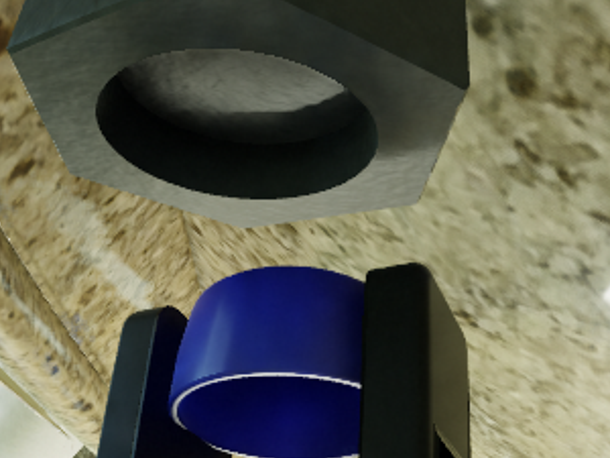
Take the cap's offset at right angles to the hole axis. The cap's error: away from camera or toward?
Away from the camera.
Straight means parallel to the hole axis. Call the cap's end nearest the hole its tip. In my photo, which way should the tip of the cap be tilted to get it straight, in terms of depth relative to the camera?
Toward the camera
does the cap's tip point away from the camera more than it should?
yes
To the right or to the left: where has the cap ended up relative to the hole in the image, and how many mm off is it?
To the right, 10 mm
